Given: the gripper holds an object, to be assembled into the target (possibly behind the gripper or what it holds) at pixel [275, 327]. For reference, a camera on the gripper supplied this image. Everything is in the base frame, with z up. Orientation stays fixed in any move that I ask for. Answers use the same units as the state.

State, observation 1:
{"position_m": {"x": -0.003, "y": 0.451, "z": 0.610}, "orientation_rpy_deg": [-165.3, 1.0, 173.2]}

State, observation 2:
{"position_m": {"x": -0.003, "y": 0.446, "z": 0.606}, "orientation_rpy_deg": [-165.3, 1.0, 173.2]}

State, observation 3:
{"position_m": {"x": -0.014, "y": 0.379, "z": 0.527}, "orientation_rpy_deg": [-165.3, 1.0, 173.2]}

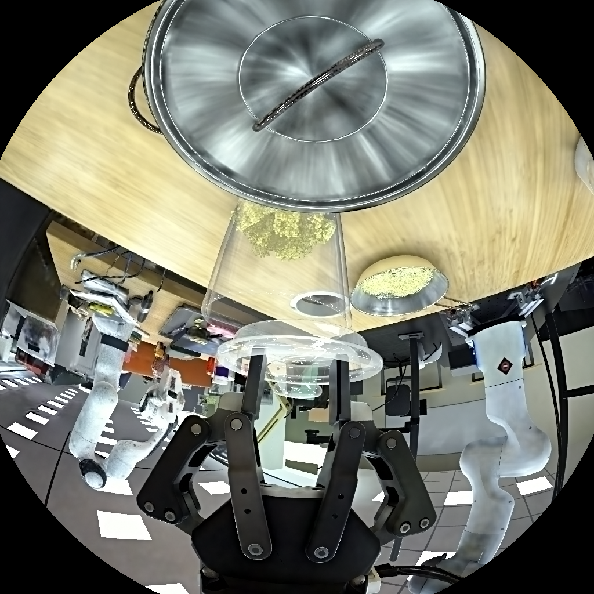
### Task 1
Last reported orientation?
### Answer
[-165.3, 1.0, 173.2]
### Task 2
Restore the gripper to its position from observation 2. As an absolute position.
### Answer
{"x": -0.003, "y": 0.446, "z": 0.606}
